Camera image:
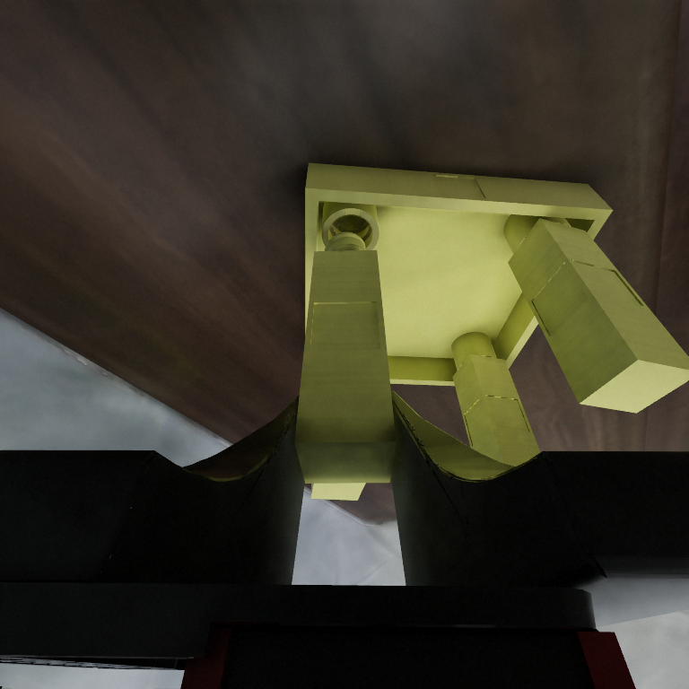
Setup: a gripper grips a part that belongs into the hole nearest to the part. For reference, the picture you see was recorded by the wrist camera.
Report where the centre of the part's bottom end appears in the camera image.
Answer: (346, 247)
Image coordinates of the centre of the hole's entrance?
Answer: (350, 235)
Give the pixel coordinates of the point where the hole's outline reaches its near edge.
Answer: (349, 214)
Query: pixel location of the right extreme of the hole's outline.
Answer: (372, 234)
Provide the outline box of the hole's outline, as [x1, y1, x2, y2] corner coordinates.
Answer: [328, 214, 372, 254]
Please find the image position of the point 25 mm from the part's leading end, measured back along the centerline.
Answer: (346, 275)
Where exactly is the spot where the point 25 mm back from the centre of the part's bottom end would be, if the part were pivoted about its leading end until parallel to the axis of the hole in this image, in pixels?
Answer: (347, 276)
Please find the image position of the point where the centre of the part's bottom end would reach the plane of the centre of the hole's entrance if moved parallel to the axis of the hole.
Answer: (346, 239)
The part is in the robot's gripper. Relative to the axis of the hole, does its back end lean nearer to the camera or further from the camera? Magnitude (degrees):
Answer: 1° nearer
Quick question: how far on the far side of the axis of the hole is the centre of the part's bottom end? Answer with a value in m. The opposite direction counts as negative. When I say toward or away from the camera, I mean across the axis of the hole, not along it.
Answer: 0.0027
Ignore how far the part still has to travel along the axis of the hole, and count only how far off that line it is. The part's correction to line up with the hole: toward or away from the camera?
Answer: Toward
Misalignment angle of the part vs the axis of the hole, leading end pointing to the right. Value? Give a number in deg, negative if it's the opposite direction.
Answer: 1
